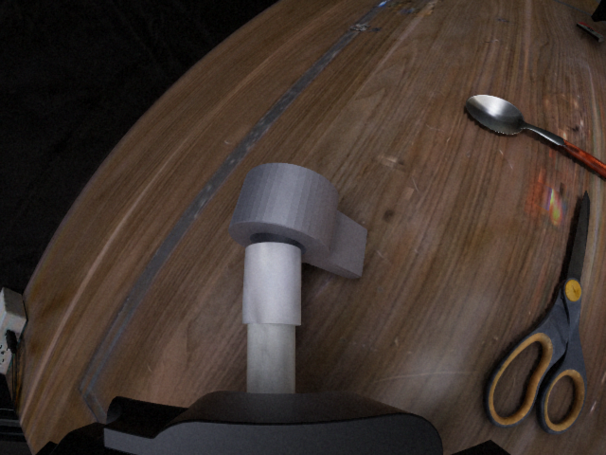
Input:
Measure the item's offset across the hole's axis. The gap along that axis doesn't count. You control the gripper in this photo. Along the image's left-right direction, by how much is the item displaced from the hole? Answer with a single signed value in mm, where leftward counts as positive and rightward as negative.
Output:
+1.9 mm
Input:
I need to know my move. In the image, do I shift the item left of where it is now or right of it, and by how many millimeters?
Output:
Right of it, 1.9 mm
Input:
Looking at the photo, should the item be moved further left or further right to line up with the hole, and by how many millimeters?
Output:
Further right, 1.9 mm
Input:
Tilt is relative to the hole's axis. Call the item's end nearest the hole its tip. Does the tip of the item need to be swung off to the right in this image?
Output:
Yes.
